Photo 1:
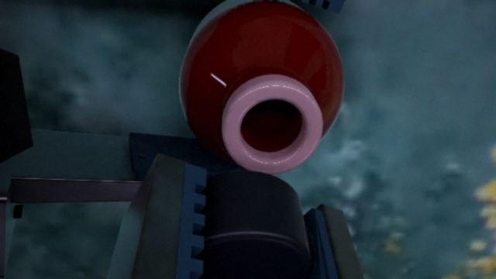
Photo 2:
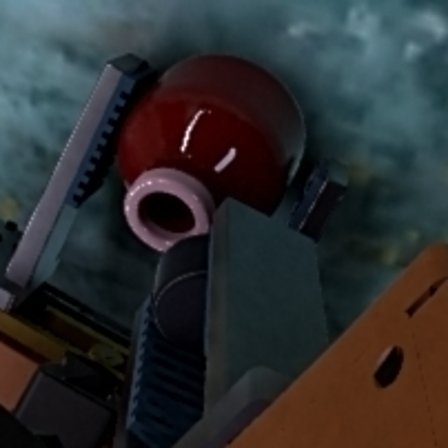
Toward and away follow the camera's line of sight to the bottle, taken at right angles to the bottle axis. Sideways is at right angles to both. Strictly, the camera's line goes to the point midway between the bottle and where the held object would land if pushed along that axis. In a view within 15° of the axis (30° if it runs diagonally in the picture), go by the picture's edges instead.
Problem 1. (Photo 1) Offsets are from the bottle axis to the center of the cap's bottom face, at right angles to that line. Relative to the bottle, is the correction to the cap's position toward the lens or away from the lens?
Toward the lens
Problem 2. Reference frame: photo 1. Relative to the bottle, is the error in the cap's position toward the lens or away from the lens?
Away from the lens
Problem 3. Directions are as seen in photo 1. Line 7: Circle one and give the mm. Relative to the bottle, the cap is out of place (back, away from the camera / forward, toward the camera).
Back, away from the camera, 13.7 mm
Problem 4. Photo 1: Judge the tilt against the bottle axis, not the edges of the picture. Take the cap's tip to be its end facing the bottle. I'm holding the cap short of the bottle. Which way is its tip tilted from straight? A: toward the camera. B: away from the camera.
A
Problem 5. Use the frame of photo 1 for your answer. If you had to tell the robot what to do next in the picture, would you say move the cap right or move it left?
I'd say move it right.
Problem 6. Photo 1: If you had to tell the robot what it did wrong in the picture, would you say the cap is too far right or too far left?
I'd say it's too far left.
